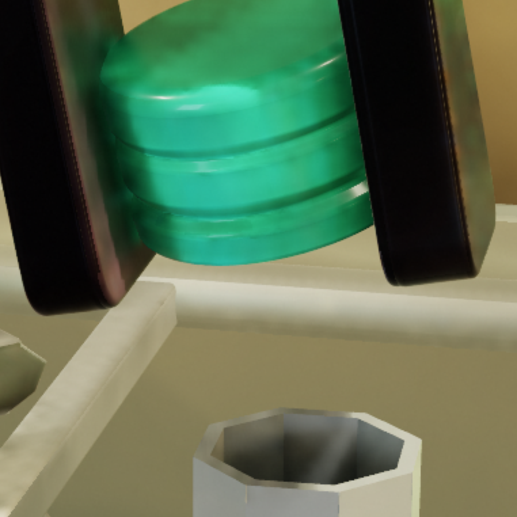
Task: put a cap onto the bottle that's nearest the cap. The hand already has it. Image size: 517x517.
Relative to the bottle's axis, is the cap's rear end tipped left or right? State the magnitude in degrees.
14° left

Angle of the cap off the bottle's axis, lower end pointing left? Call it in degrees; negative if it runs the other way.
-14

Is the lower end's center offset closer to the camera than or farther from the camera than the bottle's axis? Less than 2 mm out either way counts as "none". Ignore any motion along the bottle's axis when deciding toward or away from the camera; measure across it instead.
farther

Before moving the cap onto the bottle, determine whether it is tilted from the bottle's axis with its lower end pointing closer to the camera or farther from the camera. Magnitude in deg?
9° farther

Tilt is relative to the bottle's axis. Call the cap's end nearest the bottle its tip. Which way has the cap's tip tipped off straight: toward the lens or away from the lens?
Away from the lens, by 9°.
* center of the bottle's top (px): (308, 447)
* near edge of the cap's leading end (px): (284, 261)
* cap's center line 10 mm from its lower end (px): (253, 91)
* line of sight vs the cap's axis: 66°
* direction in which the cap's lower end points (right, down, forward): [0.25, 0.87, 0.42]
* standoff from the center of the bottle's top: 21 mm
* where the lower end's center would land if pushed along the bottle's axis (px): (277, 427)
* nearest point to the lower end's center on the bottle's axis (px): (312, 211)
